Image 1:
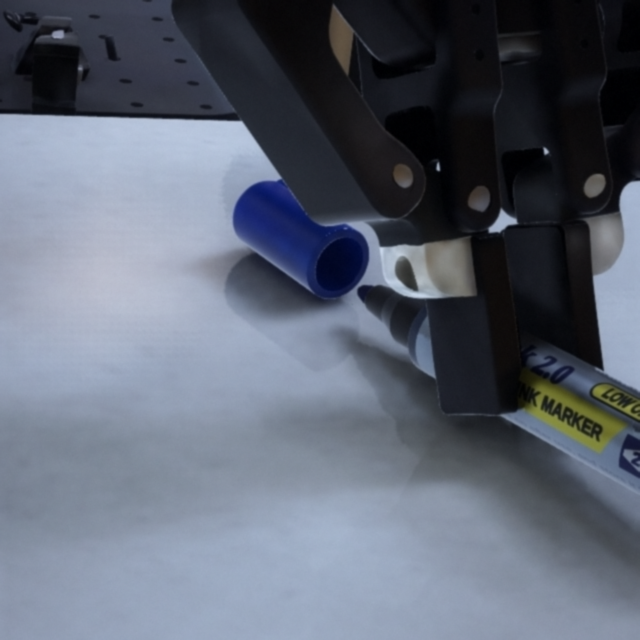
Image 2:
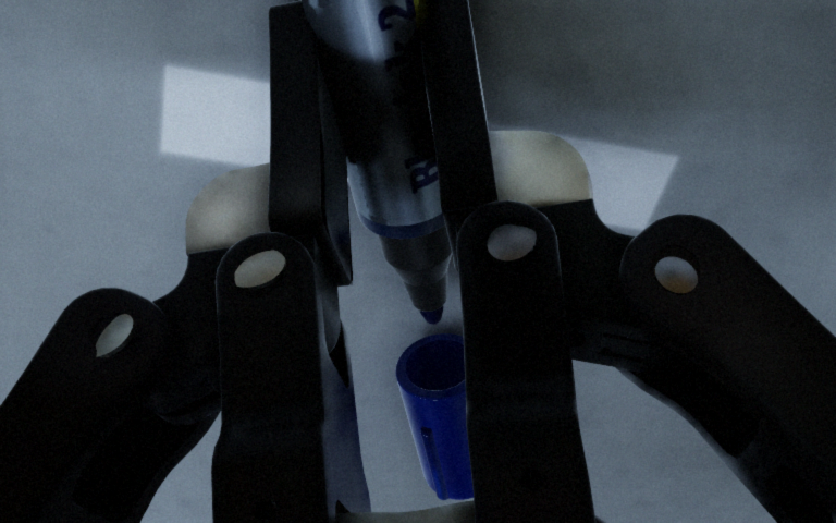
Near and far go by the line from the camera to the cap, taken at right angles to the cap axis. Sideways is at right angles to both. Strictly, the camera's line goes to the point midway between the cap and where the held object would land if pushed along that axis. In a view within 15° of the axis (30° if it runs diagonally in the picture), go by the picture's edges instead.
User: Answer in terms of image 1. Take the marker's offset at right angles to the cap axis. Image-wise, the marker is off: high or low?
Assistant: Low
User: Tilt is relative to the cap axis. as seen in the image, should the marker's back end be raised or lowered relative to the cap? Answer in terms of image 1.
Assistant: it should be lowered.
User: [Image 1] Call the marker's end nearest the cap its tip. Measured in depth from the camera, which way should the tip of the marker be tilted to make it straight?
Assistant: Toward the camera
